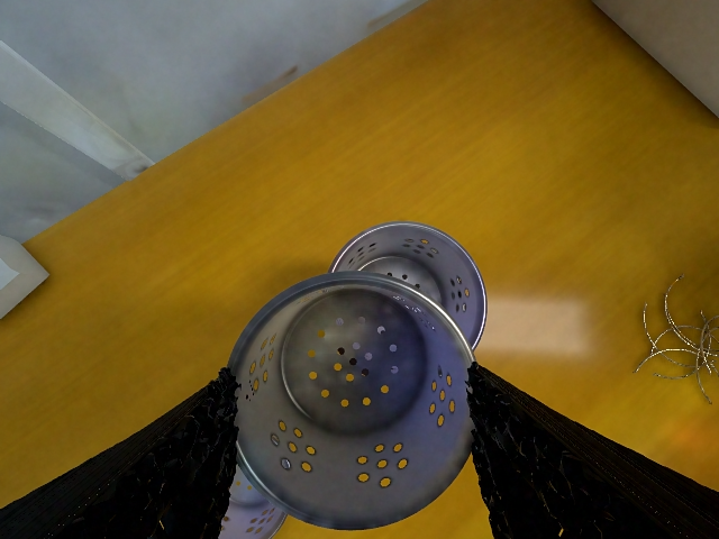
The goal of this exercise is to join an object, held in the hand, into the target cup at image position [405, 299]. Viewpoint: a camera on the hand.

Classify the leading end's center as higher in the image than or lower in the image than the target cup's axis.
Lower
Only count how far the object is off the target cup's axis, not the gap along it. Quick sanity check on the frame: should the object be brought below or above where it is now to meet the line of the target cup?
Above
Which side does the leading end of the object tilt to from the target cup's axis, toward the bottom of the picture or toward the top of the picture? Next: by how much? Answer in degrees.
10° up
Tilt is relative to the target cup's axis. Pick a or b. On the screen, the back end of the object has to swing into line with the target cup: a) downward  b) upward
b
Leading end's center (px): (353, 361)
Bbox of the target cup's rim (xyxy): [330, 226, 480, 378]
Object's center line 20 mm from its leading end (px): (353, 380)
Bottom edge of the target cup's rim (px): (407, 380)
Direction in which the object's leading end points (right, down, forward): [-0.02, -0.01, 1.00]
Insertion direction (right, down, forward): [-0.02, 0.17, 0.99]
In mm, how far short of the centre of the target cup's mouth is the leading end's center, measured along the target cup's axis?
Unclear when looking along the axis: probably 3 to 17 mm. A side view would help.
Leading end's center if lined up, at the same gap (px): (408, 298)
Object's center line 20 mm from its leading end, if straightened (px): (353, 369)
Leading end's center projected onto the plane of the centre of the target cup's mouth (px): (353, 358)
